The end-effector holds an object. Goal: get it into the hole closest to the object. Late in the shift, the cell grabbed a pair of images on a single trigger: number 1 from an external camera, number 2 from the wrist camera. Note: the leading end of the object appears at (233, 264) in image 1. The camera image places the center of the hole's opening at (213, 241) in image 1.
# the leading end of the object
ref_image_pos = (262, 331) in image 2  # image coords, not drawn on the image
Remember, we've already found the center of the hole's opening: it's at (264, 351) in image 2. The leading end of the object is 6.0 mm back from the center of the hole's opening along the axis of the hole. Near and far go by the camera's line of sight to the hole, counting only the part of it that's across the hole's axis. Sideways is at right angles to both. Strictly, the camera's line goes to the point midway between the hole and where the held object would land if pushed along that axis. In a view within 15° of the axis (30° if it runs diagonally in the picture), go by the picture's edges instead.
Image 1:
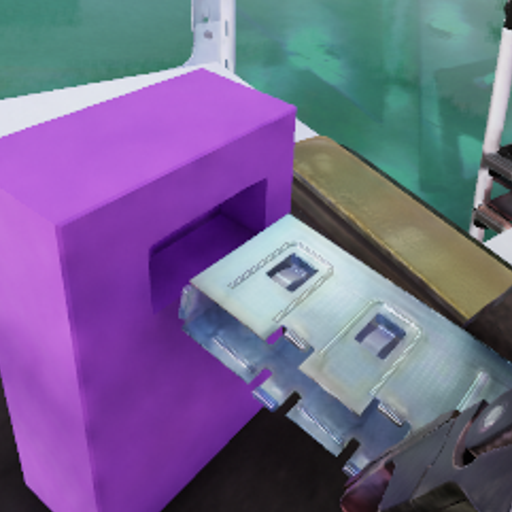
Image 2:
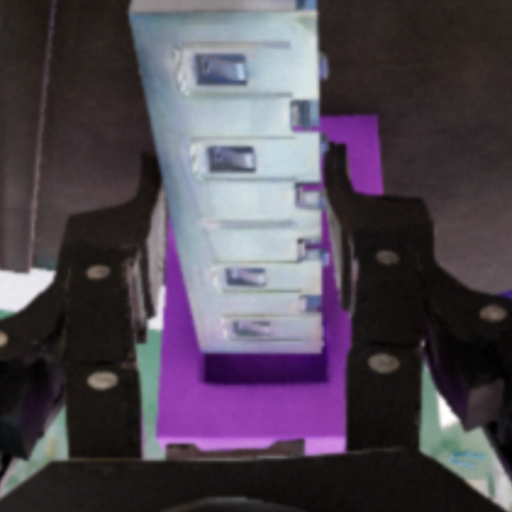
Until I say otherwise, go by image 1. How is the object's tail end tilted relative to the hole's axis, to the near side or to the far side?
far side

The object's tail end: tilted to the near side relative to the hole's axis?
no

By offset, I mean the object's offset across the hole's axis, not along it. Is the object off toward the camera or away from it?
away

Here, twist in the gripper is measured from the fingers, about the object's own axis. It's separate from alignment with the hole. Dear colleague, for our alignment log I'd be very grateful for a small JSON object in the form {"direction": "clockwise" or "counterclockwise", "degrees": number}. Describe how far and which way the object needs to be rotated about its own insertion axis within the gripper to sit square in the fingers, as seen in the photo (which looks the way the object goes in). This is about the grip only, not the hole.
{"direction": "counterclockwise", "degrees": 3}

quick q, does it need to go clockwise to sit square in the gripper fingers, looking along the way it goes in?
no

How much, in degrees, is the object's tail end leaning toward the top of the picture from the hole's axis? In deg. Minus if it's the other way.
-7

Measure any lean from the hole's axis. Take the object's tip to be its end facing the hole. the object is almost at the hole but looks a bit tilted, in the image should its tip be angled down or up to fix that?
its tip should be angled down.

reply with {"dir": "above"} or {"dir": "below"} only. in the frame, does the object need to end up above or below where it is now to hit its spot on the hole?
{"dir": "above"}

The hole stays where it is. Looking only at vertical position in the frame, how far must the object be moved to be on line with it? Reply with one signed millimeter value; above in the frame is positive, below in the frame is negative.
+2.1 mm
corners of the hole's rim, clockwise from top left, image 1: (147, 246), (267, 175), (264, 237), (152, 316)
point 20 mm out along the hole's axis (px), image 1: (281, 280)
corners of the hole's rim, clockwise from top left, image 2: (200, 319), (328, 318), (330, 384), (197, 384)
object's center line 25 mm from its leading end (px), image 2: (258, 278)
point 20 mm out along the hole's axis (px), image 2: (261, 325)
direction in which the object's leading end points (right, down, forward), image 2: [0.05, 0.74, 0.68]
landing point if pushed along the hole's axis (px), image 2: (263, 339)
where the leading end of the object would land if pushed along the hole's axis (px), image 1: (214, 252)

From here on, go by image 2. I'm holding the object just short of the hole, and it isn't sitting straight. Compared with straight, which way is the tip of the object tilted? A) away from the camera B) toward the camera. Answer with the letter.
B

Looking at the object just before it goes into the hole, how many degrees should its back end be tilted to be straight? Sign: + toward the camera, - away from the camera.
+11°
